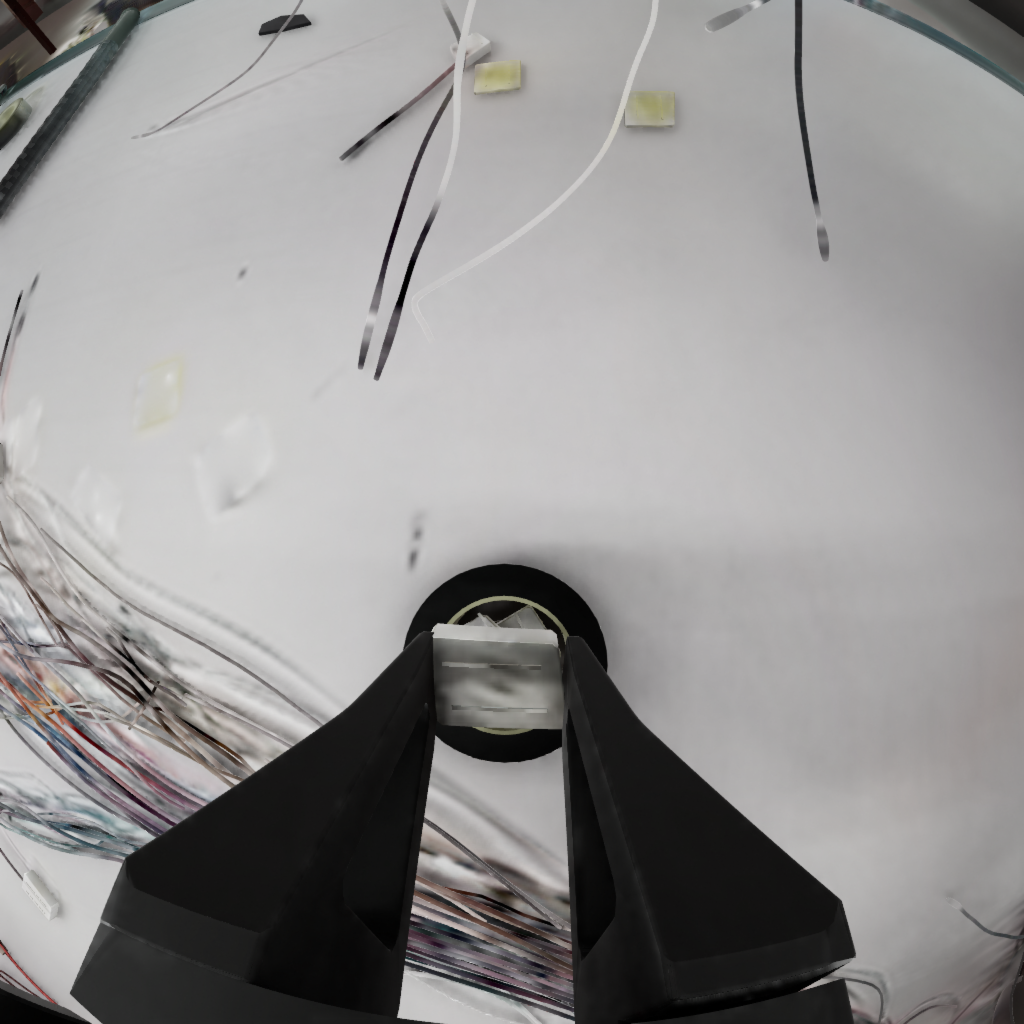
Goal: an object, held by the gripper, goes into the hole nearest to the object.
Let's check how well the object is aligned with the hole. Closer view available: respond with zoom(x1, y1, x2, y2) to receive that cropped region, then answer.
zoom(360, 510, 690, 840)
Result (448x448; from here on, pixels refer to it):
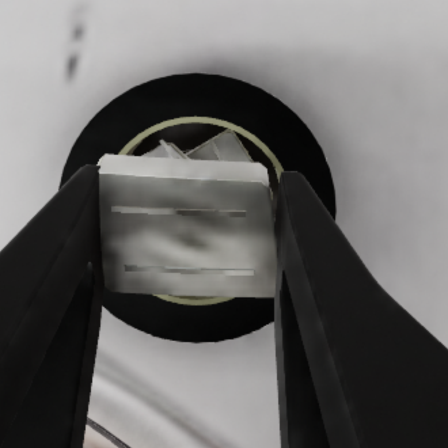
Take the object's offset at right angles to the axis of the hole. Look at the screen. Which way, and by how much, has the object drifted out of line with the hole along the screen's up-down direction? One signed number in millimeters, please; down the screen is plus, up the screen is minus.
-5 mm
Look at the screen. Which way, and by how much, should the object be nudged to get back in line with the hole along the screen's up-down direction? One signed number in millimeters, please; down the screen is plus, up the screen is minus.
+5 mm
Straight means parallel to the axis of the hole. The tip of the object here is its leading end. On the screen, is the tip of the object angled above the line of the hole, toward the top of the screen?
Yes
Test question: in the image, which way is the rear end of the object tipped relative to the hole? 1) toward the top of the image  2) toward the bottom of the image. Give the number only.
2
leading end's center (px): (191, 215)
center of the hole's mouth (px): (195, 213)
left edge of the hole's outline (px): (104, 211)
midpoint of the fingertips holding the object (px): (191, 198)
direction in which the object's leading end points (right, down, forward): [0.03, -0.14, 0.99]
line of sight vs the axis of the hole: 11 degrees
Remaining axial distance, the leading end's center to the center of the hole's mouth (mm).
Hard to tell when looking along the axis: probably 17 to 32 mm. A side view would settle it.
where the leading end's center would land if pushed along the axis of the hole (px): (198, 188)
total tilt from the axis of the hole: 14 degrees
